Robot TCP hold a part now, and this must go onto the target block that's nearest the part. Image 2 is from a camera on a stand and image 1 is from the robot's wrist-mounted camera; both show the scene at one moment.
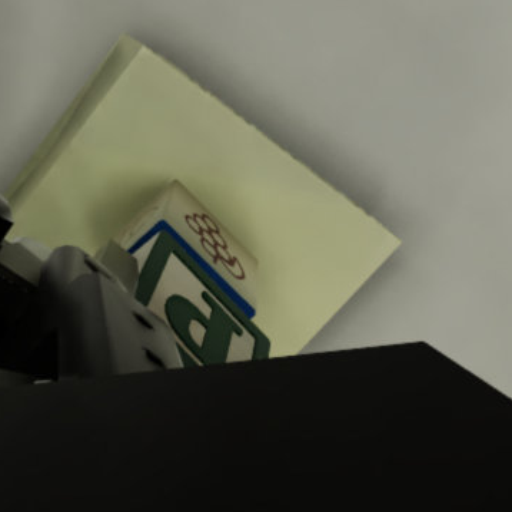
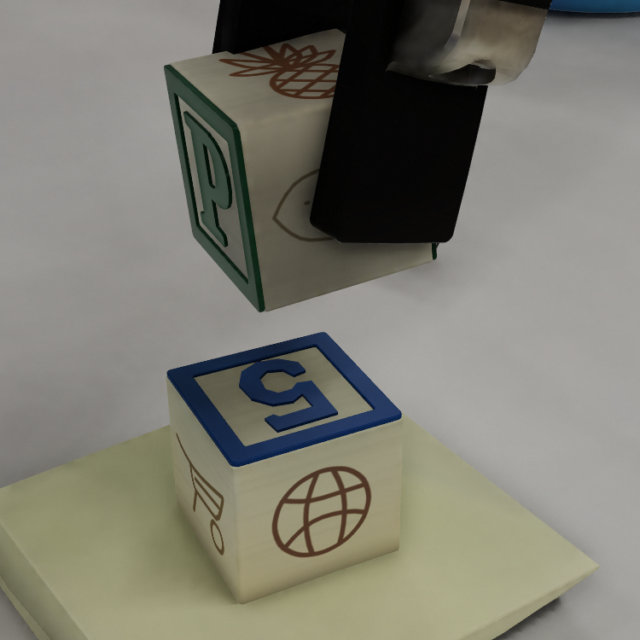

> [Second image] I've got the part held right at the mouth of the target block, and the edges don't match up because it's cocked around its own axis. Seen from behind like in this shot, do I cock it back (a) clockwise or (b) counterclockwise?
b

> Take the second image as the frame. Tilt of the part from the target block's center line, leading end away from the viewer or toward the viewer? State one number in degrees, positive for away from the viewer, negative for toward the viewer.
1

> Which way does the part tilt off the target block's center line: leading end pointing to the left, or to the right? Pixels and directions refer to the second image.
right

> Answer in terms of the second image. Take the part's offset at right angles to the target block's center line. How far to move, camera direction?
6 mm toward the camera.

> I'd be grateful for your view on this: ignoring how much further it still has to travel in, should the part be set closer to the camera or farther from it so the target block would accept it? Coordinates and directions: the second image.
closer

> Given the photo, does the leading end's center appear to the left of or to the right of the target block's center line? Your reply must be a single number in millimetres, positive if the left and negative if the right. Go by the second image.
-5

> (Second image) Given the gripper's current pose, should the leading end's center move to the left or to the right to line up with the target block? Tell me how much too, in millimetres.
5 mm left
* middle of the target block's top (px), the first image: [161, 308]
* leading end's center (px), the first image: [162, 328]
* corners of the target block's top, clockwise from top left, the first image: [68, 304], [161, 218], [258, 313], [162, 394]
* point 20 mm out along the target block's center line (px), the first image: [149, 354]
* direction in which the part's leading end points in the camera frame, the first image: [0.21, -0.27, 0.94]
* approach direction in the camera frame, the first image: [0.13, -0.23, 0.96]
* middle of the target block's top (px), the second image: [282, 391]
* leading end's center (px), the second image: [312, 249]
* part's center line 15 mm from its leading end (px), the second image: [302, 162]
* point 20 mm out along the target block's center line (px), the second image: [278, 284]
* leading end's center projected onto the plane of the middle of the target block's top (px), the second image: [314, 371]
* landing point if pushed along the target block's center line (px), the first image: [174, 277]

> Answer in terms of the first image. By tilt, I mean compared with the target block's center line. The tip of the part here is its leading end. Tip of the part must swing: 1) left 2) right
1
